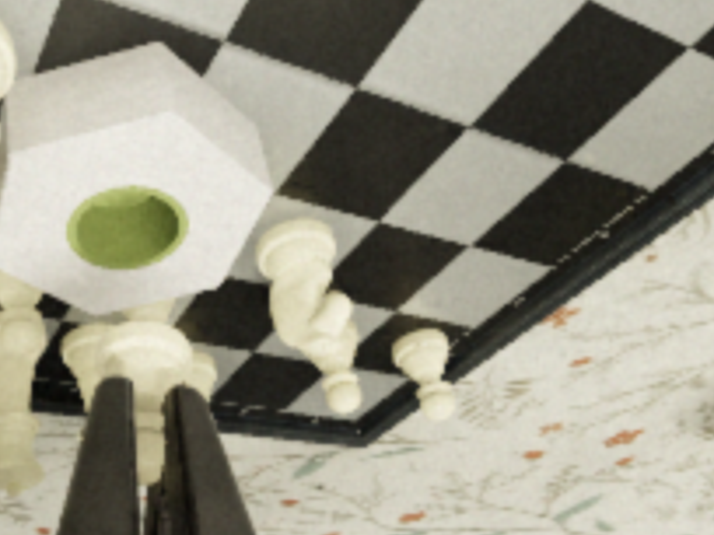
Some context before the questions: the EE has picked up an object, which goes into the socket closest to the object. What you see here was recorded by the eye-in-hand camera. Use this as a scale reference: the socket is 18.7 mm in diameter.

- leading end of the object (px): (143, 351)
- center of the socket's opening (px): (127, 230)
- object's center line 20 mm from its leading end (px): (142, 457)
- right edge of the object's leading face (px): (191, 349)
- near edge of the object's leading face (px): (140, 318)
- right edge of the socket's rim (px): (179, 224)
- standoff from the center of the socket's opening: 29.0 mm
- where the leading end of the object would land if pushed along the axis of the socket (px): (125, 214)

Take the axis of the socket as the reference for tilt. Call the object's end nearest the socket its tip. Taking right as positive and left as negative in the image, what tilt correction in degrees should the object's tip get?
-6.0°

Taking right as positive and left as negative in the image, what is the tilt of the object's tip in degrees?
6.0°

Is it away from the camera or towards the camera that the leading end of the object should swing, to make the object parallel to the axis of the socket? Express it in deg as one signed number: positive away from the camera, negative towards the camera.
-8.1

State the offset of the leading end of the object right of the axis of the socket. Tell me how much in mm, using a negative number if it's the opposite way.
0.0

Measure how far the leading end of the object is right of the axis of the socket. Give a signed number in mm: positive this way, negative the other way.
0.0

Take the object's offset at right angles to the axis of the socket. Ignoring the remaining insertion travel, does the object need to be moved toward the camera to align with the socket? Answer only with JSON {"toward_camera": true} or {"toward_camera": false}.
{"toward_camera": false}

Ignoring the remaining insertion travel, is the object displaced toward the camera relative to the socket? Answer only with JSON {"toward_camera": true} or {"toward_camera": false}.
{"toward_camera": true}
